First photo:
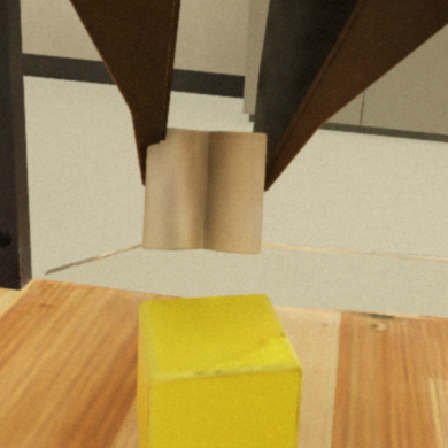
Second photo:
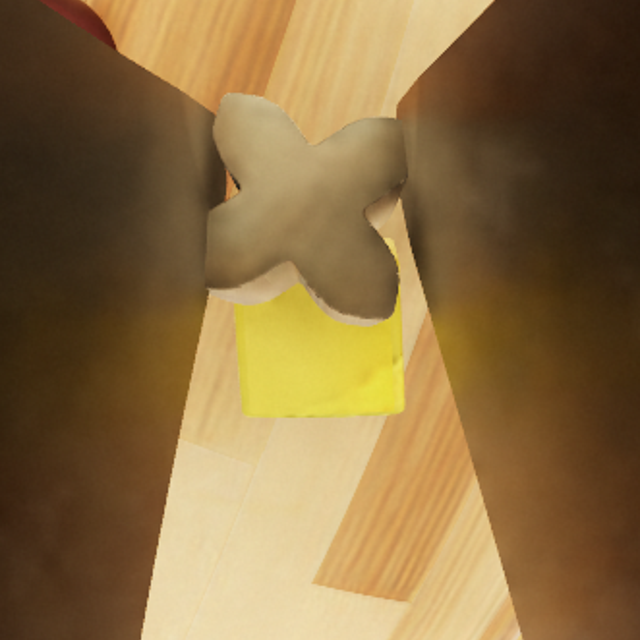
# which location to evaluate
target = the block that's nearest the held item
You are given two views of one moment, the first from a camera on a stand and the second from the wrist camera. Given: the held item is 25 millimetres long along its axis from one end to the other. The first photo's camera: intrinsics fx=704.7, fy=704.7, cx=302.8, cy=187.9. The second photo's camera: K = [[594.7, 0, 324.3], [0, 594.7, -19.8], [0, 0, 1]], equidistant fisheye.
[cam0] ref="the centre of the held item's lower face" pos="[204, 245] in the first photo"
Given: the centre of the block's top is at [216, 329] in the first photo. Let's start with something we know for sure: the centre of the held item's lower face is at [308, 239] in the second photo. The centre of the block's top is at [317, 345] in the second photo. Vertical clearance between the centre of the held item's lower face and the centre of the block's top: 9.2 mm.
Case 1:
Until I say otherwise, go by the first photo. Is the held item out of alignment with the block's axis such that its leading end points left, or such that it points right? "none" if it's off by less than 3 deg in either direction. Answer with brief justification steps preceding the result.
Leading end at [204, 245]
20 mm back along its center line: [209, 155]
If it were straight, that would be at [208, 159]
The difference has a component of 0.2 px right
At about 4.68 px/mm, that's 0.2 / 4.68 = 0.0 mm
Its tail end leans asin(0.0 / 20) = 0° that way
Answer: none

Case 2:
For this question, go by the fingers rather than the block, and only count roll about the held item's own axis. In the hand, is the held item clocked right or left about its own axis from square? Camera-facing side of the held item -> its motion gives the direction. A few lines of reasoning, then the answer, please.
Across its leading end, its midline runs from [148, 243] to [259, 248]
Square in the fingers, that would run from [148, 244] to [258, 246]
So it's rolled about 13° left
Answer: left

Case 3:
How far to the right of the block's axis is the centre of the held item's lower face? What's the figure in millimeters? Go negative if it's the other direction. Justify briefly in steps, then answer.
Leading end at [204, 245], block at [216, 329]
Gap along the axis ≈ 9.2 mm
Pushed straight on, it lands at [202, 283]
Its miss has a component of 15.8 px left
Scale that way ≈ 4.76 px/mm
Offset = 15.8 / 4.76 = 3.3 mm
Answer: -3.3

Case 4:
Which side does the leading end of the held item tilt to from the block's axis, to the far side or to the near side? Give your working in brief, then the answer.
If it were straight, the held item would be seen about 66° from end-on
It's seen about 84° from end-on
Its tail end leans 84 - 66 = 18° to the far side, so its leading end points to the near side
Answer: near side

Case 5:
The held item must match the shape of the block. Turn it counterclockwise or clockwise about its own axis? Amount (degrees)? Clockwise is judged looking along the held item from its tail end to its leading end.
counterclockwise, 13 deg

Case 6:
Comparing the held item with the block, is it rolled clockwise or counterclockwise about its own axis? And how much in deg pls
clockwise, 13 deg

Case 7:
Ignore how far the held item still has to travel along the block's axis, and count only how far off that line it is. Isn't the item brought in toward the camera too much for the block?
No

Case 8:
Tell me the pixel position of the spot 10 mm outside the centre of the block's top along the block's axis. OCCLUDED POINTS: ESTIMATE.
[218, 284]

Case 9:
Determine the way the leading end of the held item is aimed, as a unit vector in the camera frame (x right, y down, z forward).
[-0.05, 1.00, 0.02]

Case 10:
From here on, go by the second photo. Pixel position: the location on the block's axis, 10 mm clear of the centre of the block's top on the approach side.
[313, 363]

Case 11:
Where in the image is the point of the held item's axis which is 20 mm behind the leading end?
[303, 210]

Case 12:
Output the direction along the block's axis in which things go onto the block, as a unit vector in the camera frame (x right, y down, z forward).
[0.05, 0.30, 0.95]

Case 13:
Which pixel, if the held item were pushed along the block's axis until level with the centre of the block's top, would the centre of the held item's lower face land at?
[312, 231]
